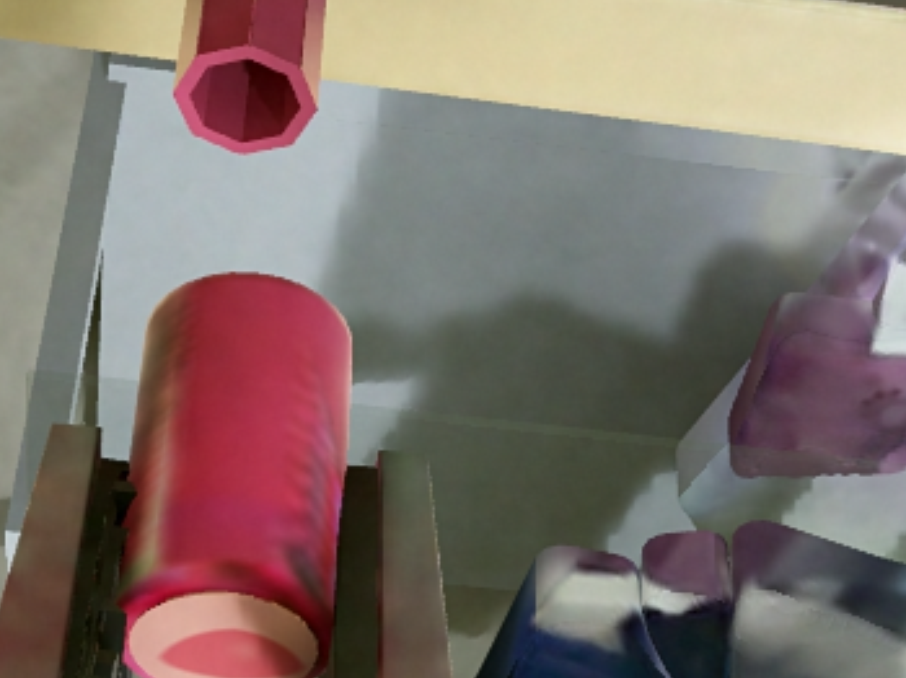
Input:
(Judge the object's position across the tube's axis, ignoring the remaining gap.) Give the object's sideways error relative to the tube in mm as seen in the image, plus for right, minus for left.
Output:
+2.5 mm
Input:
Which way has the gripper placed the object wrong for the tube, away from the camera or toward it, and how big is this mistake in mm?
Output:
Away from the camera, 1.7 mm.
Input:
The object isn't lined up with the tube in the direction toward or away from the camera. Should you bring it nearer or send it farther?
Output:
Nearer
